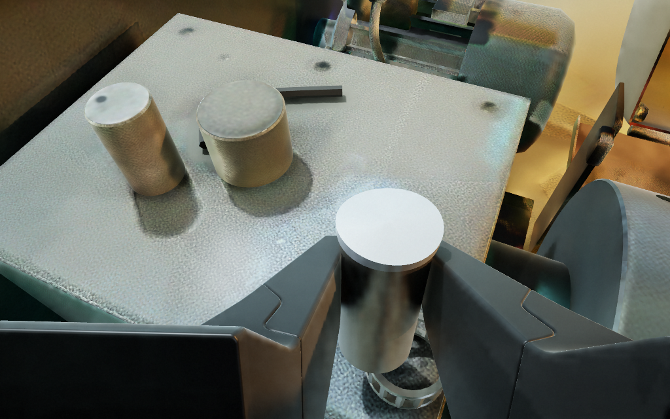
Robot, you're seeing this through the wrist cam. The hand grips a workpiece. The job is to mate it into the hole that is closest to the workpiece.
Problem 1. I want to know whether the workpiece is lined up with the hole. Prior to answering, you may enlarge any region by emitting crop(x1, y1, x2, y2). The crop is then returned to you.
crop(290, 179, 530, 419)
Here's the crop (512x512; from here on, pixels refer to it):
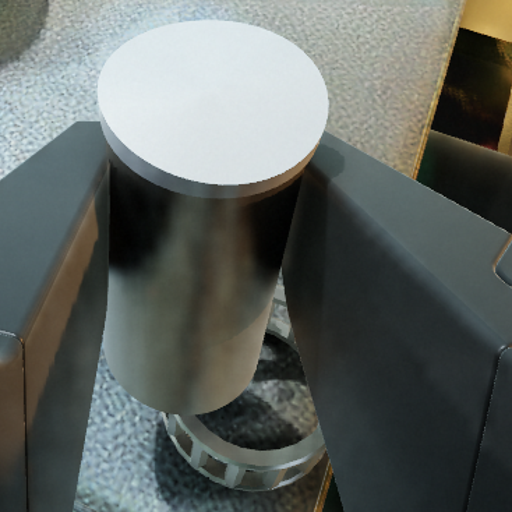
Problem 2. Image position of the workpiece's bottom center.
(180, 343)
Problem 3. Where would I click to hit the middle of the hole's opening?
(256, 368)
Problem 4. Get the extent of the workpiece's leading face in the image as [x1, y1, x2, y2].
[103, 277, 258, 417]
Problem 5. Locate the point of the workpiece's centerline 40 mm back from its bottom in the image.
(206, 132)
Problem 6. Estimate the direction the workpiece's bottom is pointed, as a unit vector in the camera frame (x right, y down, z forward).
[0.00, 0.72, 0.69]
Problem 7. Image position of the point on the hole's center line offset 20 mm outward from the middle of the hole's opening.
(275, 311)
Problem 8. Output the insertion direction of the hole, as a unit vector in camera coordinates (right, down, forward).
[0.03, 0.58, 0.81]
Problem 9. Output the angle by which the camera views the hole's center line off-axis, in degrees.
19.1 degrees
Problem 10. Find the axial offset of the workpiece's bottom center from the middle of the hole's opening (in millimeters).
5 mm
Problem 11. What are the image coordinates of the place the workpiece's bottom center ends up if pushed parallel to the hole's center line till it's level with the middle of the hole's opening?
(179, 354)
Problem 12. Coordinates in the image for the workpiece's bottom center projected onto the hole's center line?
(260, 356)
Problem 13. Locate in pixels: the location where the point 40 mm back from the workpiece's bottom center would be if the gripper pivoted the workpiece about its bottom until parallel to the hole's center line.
(198, 196)
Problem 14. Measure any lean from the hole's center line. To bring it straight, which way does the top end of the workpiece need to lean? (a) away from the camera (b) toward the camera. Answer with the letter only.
b
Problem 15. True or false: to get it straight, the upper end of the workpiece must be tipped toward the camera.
True
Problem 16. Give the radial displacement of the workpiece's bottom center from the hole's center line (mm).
10 mm
